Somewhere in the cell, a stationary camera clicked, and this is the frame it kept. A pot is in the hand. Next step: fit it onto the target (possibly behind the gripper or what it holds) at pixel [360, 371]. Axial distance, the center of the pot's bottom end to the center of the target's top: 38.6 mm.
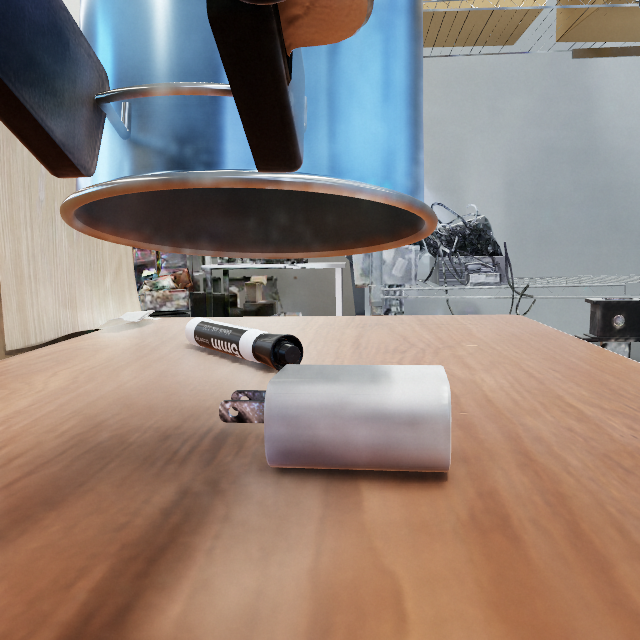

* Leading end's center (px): [254, 232]
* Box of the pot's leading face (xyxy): [60, 185, 437, 259]
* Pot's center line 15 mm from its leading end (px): [255, 177]
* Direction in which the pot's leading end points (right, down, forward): [0.00, 1.00, -0.05]
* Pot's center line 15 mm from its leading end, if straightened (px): [253, 175]
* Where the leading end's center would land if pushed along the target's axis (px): [258, 374]
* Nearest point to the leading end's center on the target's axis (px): [359, 231]
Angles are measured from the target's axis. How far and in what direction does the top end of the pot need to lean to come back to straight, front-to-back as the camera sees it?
9° toward the camera
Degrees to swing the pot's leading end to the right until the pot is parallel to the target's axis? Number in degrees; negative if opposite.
1
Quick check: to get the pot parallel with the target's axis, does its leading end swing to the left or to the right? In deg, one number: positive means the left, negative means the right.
-1
